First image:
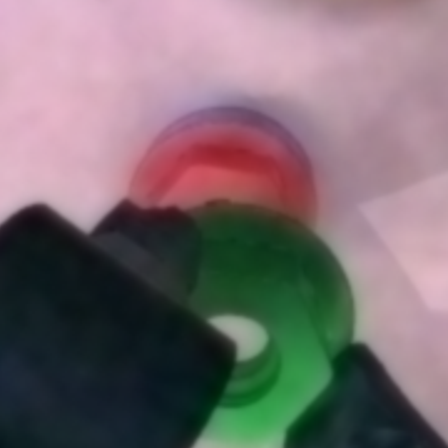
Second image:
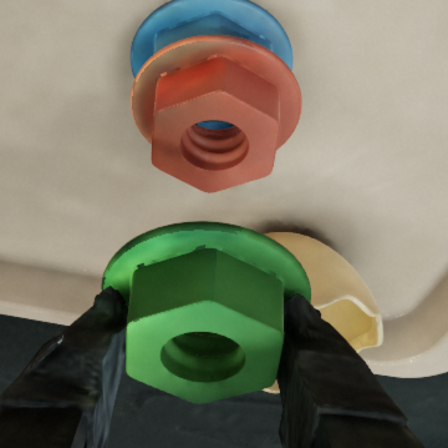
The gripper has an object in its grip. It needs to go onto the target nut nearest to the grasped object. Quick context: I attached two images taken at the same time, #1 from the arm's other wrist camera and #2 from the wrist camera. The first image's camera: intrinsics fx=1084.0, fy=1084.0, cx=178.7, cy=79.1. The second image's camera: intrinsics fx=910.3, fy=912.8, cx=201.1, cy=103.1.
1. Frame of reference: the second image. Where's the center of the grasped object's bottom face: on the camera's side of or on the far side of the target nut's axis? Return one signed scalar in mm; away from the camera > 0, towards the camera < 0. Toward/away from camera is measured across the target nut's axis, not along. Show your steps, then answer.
The second image: leading end at [206, 289], target nut at [214, 146]
The first image: leading end at [230, 314], target nut at [221, 236]
Let g be the gap along the axis, d the offset away from the second image's camera, and s the offset to the right in the second image
s ≈ -0.3 mm
In the second image it looks 23.6 mm out along the axis: 0.68 g + 0.73 d = 23.6
In the first image it looks 10.8 mm out along the axis: 0.38 g - 0.76 d - 0.53 s = 10.8
Solving: g = 32.4 mm, d = 2.2 mm
Answer: 2.2

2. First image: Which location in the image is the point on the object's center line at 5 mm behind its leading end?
[229, 331]

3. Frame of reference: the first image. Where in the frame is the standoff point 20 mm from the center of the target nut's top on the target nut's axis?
[220, 287]

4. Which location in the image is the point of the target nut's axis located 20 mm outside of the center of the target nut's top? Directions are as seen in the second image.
[210, 225]

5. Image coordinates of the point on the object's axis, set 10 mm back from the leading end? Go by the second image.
[203, 340]

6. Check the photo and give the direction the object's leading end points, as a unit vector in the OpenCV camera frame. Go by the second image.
[0.04, -0.64, 0.77]

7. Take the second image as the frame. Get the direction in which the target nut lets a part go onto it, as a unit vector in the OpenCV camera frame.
[0.04, -0.65, 0.76]

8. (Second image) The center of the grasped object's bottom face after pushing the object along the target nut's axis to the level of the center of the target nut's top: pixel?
[212, 154]

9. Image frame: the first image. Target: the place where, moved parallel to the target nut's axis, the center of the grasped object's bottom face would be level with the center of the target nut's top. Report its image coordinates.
[230, 227]
